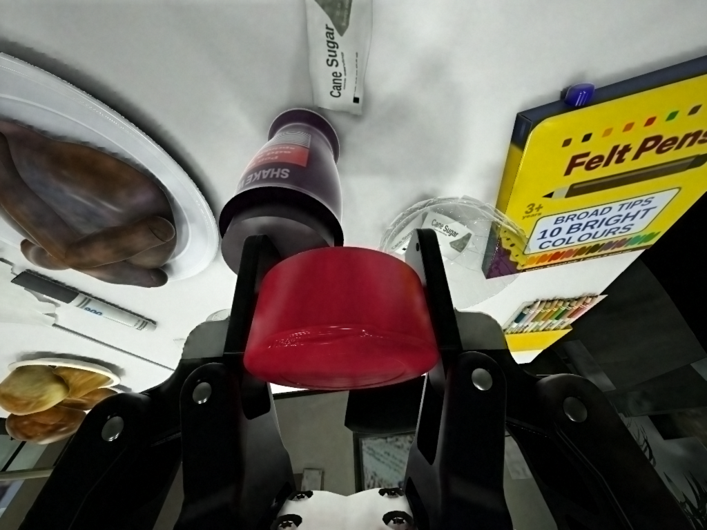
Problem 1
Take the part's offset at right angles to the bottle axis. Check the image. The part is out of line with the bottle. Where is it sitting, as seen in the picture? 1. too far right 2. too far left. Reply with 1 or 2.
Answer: 1
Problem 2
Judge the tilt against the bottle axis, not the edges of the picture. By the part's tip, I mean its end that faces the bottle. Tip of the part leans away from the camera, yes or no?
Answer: No
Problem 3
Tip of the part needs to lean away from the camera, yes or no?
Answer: Yes
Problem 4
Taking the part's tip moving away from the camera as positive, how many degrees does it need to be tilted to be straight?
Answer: 3°
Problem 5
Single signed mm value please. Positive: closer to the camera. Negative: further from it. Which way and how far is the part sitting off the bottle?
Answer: 9
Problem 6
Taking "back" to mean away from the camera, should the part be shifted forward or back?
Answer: back
